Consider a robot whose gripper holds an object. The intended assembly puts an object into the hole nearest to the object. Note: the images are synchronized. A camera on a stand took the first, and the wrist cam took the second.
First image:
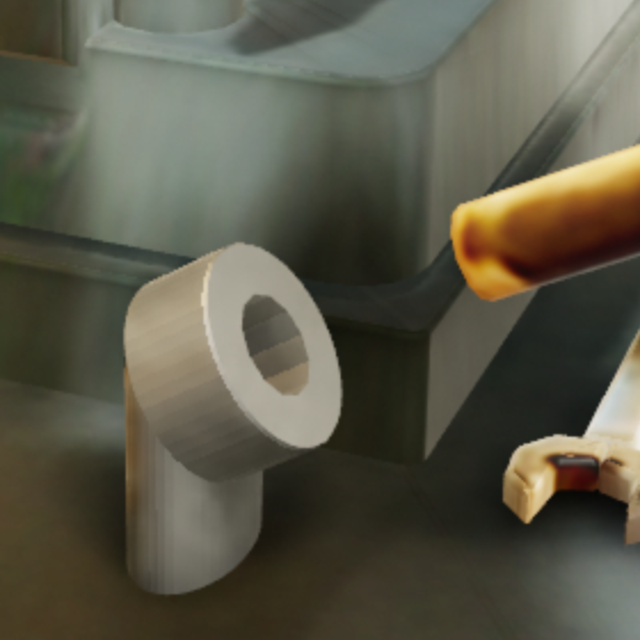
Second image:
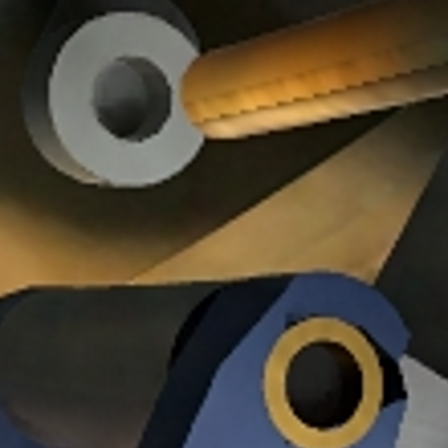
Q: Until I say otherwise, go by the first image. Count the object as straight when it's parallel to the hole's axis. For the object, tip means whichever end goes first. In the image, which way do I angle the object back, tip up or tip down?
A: Tip down

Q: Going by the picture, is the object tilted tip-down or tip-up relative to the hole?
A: tip-up

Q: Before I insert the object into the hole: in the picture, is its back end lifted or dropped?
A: Dropped
